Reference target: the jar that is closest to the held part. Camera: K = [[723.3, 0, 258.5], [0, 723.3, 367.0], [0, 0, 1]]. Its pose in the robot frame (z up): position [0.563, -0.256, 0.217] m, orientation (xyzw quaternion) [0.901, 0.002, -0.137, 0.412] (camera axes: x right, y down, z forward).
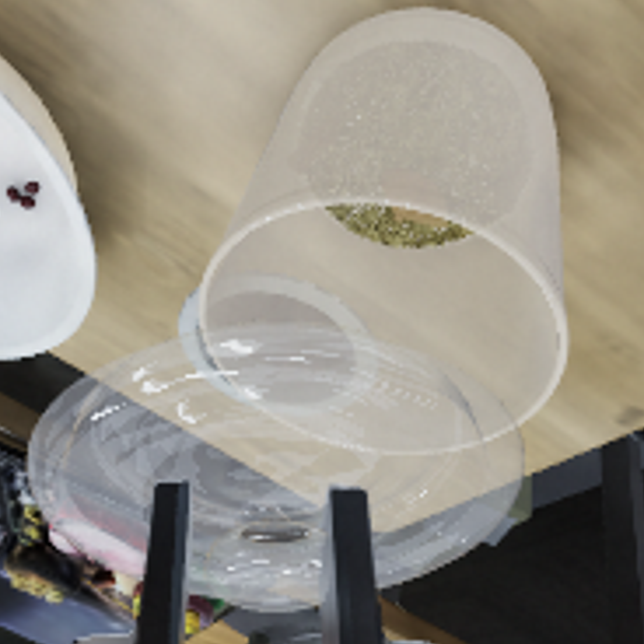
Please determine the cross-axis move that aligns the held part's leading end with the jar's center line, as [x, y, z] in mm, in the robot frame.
[13.5, -11.8, 0.0]
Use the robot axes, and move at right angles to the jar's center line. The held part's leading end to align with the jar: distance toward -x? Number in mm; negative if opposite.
-13.5
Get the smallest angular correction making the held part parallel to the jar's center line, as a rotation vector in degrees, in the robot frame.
[-2, -14, 0]
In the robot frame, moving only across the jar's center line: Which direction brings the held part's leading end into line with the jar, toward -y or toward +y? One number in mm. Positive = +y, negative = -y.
-11.8
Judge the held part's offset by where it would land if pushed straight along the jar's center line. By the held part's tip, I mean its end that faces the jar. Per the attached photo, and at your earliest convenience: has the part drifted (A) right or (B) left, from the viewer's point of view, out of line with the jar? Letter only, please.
B
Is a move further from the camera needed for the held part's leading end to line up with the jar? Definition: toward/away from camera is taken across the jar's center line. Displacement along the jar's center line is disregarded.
Yes
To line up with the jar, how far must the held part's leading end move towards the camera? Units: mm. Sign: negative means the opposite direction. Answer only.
-9.0
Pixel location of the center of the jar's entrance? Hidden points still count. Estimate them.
[371, 348]
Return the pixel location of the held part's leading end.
[274, 446]
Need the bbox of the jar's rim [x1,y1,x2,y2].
[205, 204, 559, 451]
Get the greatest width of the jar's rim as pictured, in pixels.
357 px
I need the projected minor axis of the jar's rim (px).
241 px
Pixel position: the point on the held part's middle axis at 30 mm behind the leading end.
[276, 590]
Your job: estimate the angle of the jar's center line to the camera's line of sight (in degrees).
47.8°
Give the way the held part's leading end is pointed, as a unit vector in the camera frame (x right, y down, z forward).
[0.00, -0.77, 0.64]
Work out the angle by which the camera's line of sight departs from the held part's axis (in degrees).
56.7°
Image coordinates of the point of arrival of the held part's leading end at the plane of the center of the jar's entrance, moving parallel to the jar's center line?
[314, 308]
